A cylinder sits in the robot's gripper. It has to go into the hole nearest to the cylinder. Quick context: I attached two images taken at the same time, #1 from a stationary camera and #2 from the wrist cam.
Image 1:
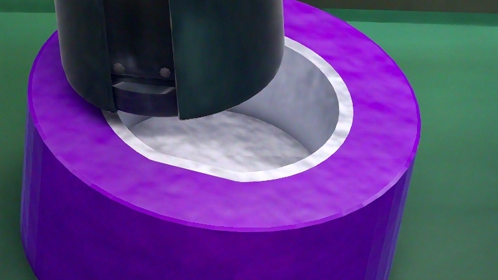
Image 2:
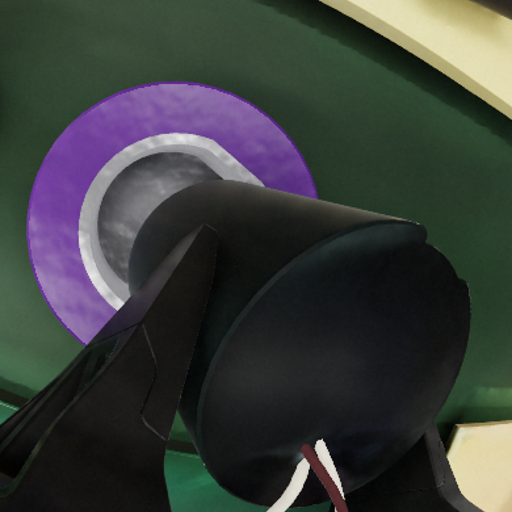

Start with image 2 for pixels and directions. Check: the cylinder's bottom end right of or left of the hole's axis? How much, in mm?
14.7 mm right
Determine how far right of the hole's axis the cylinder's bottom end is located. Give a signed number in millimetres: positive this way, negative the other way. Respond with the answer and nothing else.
14.7
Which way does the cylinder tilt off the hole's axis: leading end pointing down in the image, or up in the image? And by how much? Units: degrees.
6° up
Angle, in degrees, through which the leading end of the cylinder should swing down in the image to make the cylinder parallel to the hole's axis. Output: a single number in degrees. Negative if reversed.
6
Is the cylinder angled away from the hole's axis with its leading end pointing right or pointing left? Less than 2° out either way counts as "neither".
left
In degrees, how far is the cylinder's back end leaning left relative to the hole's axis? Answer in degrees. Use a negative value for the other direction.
-7
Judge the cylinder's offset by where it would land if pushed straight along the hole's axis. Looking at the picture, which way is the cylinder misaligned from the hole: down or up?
Down
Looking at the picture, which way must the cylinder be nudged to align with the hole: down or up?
Up
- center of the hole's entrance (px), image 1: [226, 97]
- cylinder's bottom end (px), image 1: [173, 58]
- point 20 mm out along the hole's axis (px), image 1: [232, 51]
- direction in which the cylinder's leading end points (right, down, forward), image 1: [0.04, 0.79, 0.61]
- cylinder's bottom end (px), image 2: [217, 268]
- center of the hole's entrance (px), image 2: [179, 234]
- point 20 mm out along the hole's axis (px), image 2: [185, 240]
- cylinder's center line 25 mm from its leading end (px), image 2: [238, 287]
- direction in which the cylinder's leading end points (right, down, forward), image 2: [-0.38, -0.05, 0.92]
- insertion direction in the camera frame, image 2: [-0.26, 0.05, 0.97]
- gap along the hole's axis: 10.2 mm
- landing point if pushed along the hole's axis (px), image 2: [212, 264]
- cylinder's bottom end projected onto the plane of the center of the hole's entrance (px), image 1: [171, 81]
